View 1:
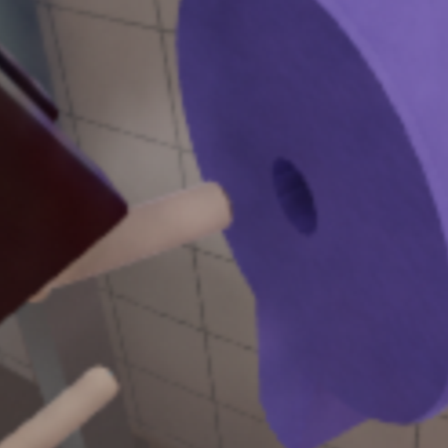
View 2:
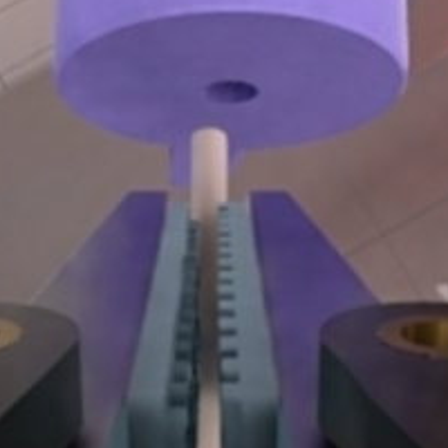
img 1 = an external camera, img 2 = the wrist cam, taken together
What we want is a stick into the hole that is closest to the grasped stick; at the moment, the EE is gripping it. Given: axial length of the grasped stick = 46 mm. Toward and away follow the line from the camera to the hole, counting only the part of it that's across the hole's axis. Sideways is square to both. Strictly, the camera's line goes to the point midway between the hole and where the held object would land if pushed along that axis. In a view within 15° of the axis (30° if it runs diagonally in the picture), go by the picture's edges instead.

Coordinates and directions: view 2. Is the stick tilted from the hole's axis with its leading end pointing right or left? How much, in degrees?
0 deg
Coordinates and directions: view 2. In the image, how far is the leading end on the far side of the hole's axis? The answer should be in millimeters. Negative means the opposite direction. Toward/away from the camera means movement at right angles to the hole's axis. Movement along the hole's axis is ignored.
0.0
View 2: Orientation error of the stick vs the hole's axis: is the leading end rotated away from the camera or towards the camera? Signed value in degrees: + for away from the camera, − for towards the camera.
5
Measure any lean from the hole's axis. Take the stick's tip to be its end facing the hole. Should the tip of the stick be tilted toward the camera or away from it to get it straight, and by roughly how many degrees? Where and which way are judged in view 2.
Toward the camera, 5°
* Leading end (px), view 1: (223, 203)
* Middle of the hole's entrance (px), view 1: (293, 196)
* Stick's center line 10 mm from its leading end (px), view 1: (110, 241)
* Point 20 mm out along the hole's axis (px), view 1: (66, 292)
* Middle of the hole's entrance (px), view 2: (230, 92)
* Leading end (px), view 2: (209, 132)
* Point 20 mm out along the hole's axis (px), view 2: (231, 252)
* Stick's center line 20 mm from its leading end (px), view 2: (209, 291)
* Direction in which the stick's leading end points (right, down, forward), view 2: [-0.01, -0.98, 0.22]
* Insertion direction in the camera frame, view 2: [-0.01, -0.99, 0.13]
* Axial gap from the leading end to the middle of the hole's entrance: 5.1 mm
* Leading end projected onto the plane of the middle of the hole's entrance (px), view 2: (209, 92)
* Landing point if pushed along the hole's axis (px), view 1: (277, 179)
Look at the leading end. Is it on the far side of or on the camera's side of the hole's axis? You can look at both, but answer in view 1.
Far side
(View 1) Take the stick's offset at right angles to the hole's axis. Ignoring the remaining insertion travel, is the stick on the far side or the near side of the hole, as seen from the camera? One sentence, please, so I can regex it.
It is on the far side.
